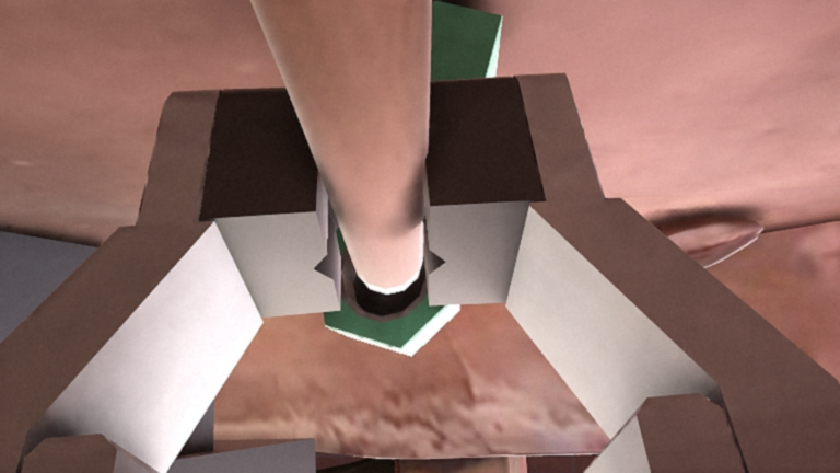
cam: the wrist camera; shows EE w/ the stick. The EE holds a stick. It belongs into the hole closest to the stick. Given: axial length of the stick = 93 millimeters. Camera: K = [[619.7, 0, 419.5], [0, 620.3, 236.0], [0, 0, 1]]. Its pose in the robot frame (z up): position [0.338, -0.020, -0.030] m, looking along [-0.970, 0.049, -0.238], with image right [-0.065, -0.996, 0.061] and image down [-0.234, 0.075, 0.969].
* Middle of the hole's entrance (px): (383, 271)
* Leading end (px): (388, 258)
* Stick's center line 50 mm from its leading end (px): (372, 197)
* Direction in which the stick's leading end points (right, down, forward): [-0.02, 0.15, 0.99]
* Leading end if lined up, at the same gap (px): (370, 252)
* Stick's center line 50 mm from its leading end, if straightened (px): (327, 152)
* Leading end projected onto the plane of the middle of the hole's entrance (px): (399, 277)

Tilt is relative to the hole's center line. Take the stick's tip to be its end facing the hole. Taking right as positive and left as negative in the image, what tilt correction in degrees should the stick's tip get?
5°

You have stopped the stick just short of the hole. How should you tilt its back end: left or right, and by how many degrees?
Left, 5°

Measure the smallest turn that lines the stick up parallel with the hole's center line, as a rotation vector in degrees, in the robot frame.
[0, 5, 5]

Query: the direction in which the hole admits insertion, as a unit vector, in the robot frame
[-1.00, 0.00, 0.00]

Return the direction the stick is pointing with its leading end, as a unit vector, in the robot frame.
[-0.99, 0.08, -0.09]

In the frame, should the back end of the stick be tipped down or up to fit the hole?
up

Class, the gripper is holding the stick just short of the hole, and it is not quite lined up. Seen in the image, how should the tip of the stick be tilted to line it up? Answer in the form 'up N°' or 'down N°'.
down 5°

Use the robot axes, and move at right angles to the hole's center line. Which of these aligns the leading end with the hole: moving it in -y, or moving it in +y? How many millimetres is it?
+y, 3.1 mm

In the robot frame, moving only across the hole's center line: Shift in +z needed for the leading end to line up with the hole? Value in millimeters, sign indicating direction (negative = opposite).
-1.4

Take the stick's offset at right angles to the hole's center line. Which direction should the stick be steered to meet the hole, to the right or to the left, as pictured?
It should be steered to the left.

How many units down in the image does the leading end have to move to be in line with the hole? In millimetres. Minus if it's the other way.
-1.2

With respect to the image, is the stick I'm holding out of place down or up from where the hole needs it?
down
